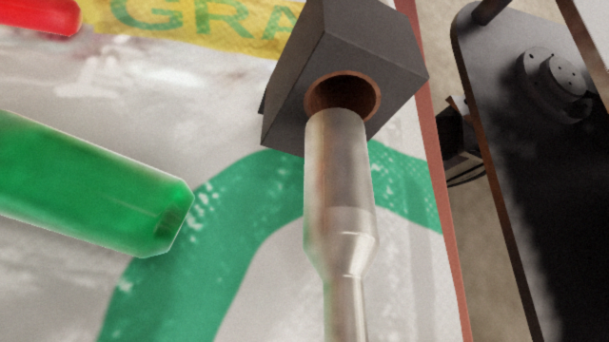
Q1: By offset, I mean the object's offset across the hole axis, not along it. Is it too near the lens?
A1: No

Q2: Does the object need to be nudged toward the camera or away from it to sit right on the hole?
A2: Toward it

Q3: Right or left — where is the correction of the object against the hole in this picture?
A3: Right
